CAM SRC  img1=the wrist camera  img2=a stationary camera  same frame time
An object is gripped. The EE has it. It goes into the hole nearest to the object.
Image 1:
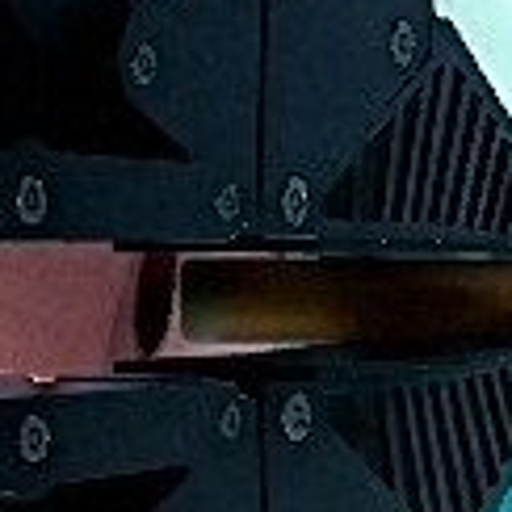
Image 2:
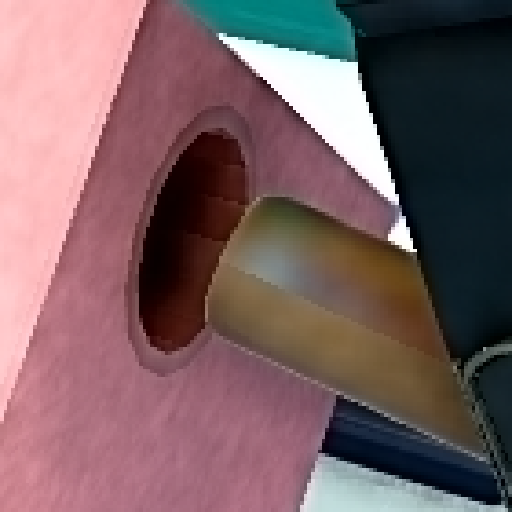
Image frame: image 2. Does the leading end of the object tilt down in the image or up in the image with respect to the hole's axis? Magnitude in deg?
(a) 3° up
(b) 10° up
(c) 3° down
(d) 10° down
b
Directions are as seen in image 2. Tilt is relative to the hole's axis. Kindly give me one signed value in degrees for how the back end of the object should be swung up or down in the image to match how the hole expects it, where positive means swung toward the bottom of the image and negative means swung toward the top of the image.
-10°
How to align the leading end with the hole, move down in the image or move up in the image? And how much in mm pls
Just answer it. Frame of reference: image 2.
up, 0.4 mm
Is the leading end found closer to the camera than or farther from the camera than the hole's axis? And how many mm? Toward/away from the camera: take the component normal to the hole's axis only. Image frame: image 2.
closer, 0.6 mm
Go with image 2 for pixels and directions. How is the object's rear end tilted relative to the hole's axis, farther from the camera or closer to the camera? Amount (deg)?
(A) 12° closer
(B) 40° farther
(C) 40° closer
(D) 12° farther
D
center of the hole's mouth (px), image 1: [156, 291]
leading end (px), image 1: [180, 301]
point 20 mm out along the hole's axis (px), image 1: [301, 313]
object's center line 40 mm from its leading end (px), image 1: [479, 300]
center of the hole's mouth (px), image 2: [195, 241]
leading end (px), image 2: [231, 257]
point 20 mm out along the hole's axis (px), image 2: [454, 308]
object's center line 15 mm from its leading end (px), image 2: [423, 345]
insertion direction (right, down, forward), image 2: [-0.85, -0.17, 0.49]
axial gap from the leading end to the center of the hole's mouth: 3.4 mm
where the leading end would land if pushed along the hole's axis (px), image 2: [190, 246]
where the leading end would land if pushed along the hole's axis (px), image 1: [156, 297]
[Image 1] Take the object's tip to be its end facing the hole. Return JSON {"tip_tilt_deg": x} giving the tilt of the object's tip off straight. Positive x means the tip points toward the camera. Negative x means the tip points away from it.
{"tip_tilt_deg": 13}
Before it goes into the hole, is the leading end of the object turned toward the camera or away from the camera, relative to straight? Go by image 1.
toward
